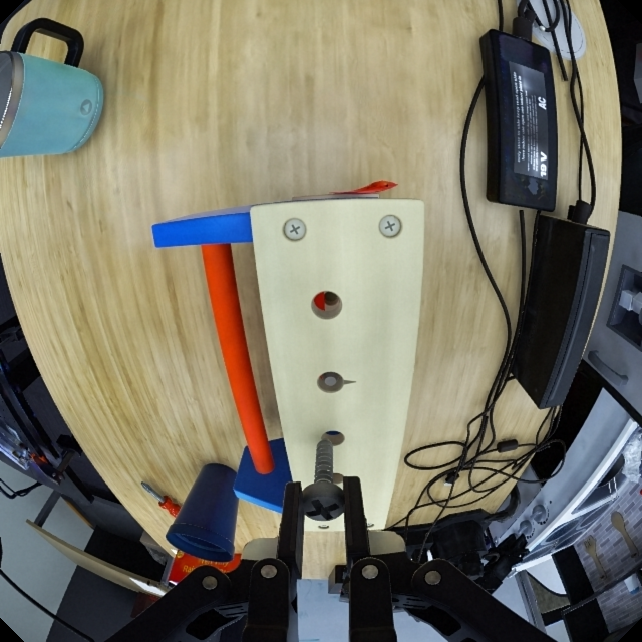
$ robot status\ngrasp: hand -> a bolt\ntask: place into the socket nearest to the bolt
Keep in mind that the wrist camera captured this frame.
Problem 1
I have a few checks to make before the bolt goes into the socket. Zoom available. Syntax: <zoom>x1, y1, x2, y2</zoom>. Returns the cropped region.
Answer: <zoom>270, 400, 380, 510</zoom>
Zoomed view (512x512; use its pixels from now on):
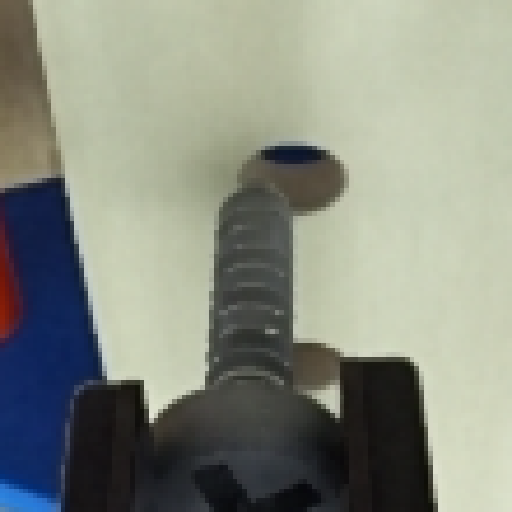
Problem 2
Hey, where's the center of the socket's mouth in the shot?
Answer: [293, 181]
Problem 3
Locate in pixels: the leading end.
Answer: [256, 197]
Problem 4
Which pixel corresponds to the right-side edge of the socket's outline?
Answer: [344, 181]
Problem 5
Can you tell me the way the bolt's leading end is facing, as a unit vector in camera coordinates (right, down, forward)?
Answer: [0.03, -0.24, 0.97]
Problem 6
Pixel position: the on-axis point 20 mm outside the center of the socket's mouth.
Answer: [293, 310]
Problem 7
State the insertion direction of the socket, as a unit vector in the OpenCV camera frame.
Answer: [0.03, -0.43, 0.90]
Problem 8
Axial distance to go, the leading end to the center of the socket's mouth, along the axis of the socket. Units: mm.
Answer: 2.7 mm
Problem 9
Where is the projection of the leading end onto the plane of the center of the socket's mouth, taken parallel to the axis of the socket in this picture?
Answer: [256, 181]
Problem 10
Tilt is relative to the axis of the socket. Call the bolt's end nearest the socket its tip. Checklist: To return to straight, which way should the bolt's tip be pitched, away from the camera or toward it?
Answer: The tip should be pitched 11° toward the camera.
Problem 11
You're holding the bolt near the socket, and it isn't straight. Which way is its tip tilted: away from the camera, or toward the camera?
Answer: away
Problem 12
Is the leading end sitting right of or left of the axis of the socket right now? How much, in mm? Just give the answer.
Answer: left, 4.5 mm
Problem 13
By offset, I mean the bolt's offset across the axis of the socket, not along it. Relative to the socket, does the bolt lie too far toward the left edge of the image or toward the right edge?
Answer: It lies too far toward the left edge.
